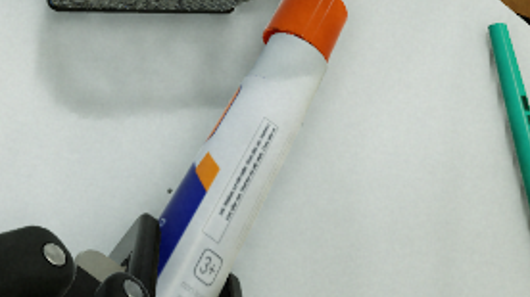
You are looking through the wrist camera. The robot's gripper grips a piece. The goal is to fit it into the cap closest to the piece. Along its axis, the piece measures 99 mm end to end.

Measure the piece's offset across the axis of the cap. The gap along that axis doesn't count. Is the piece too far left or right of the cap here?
right
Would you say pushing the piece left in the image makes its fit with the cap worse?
No
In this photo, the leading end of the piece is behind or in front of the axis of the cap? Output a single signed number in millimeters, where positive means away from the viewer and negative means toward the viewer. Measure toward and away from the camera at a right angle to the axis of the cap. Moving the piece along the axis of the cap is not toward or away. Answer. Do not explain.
-0.6
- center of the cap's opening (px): (293, 51)
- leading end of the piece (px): (297, 54)
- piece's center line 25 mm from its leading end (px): (266, 112)
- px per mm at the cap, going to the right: 2.6
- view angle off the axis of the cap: 63.6 deg
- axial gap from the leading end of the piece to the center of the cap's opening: 0.6 mm
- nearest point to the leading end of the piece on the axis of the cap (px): (292, 52)
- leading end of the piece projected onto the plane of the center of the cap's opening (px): (298, 53)
